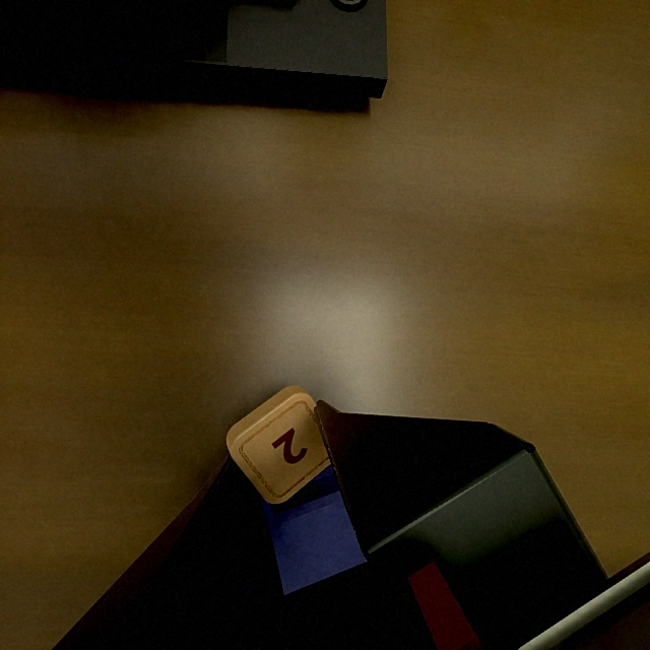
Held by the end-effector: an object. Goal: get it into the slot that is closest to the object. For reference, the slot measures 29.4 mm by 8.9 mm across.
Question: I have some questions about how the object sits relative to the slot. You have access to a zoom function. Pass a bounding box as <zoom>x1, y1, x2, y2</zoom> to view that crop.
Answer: <zoom>200, 360, 440, 600</zoom>
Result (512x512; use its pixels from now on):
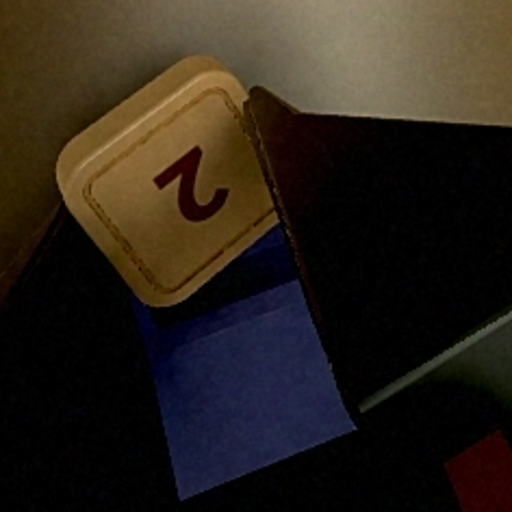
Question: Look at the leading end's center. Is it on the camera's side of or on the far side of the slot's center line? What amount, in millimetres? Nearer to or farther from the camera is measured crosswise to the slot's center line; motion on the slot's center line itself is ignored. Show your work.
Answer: Leading end at (228, 244), slot at (231, 282)
Gap along the axis ≈ 13.9 mm
Pushed straight in, it lands at (251, 315)
Its miss has a component of 38.2 px towards the camera
Scale that way ≈ 4.55 px/mm
Offset = 38.2 / 4.55 = 8.4 mm
Answer: camera's side, 8.4 mm
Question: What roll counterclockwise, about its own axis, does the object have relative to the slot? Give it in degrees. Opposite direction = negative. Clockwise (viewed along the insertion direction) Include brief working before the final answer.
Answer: Across its leading end, its midline runs from (160, 300) to (292, 192)
Matched to the slot, that would run from (157, 287) to (298, 202)
So it's rolled about 13° counterclockwise
Answer: 13
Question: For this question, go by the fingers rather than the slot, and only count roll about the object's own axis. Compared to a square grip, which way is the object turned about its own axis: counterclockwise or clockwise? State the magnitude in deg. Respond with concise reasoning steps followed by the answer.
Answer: Across its leading end, its midline runs from (160, 300) to (292, 192)
Square in the fingers, that would run from (157, 287) to (298, 202)
So it's rolled about 13° counterclockwise
Answer: counterclockwise, 13 deg
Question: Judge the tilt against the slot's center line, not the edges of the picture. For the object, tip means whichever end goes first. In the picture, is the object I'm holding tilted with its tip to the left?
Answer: No
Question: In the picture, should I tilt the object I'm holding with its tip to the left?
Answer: Yes
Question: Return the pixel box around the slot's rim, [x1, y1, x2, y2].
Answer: [143, 234, 322, 335]
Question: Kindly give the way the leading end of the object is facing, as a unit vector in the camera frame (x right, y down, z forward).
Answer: [0.45, 0.82, 0.35]
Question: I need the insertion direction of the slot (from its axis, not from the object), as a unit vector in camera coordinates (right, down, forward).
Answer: [0.24, 0.92, 0.30]
